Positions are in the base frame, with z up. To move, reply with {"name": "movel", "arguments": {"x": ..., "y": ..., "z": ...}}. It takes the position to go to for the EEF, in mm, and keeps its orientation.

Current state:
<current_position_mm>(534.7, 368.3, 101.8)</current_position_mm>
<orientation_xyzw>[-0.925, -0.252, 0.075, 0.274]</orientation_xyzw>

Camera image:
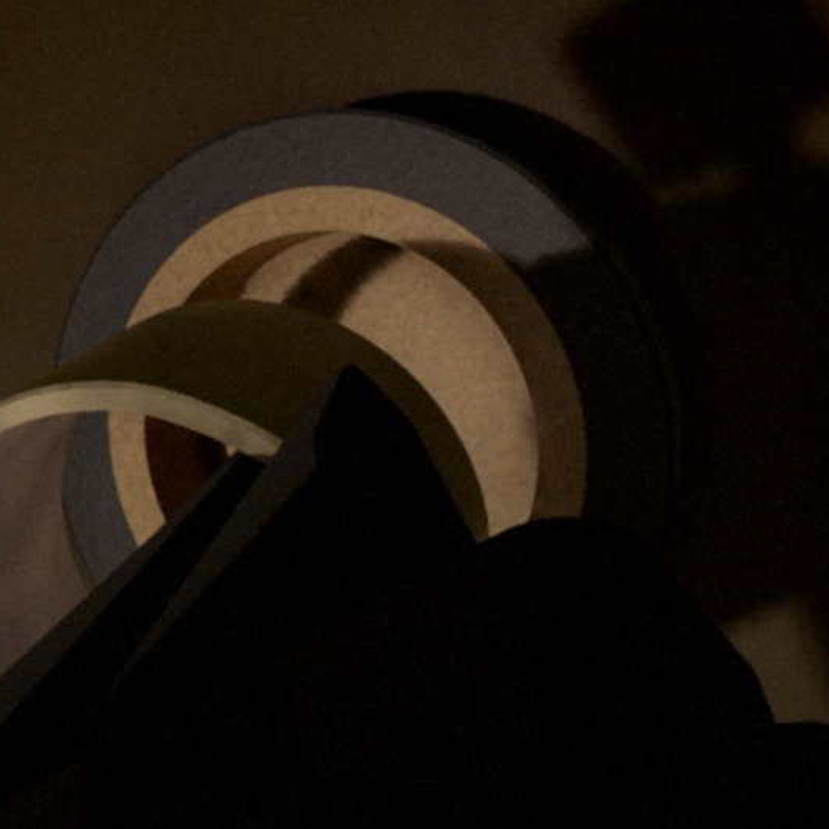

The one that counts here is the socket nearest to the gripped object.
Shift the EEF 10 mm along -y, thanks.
{"name": "movel", "arguments": {"x": 534.7, "y": 358.3, "z": 101.8}}
